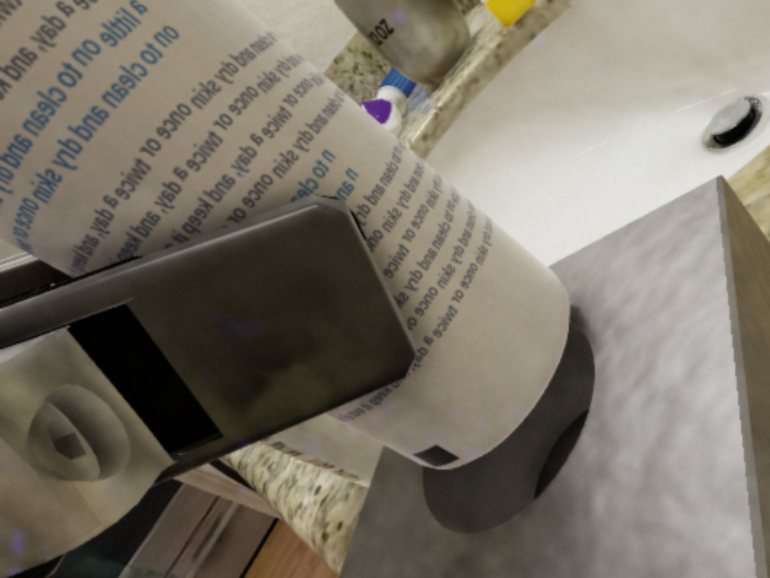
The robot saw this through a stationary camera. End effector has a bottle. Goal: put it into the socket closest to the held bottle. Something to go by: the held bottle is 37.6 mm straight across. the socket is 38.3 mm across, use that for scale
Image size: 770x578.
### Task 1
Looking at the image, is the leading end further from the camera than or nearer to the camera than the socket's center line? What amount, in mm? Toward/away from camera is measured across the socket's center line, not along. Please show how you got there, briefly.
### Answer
Leading end at [498, 372], socket at [501, 415]
Gap along the axis ≈ 2.7 mm
Pushed straight in, it lands at [509, 380]
Its miss has a component of 12.7 px further from the camera
Scale that way ≈ 3.28 px/mm
Offset = 12.7 / 3.28 = 3.9 mm
=> Further, 3.9 mm
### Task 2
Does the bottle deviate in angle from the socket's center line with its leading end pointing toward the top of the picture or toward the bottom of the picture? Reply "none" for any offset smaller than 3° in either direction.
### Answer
none
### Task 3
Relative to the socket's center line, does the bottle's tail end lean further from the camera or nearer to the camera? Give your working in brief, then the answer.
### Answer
If it were straight, the bottle would be seen about 59° from end-on
It's seen about 64° from end-on
Its tail end leans 64 - 59 = 5° further from the camera, so its leading end points nearer to the camera
=> Further
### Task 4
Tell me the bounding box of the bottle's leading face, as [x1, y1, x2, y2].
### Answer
[430, 286, 575, 471]
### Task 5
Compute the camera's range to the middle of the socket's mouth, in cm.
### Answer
9.3 cm
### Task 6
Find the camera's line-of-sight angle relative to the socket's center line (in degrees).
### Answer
56°
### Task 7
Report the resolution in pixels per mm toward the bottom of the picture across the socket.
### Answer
6.2
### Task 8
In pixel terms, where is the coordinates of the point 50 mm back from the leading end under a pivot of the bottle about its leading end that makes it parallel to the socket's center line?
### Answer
[203, 167]
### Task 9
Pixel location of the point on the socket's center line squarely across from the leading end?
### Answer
[489, 407]
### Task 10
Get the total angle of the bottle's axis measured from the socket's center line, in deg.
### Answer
5°
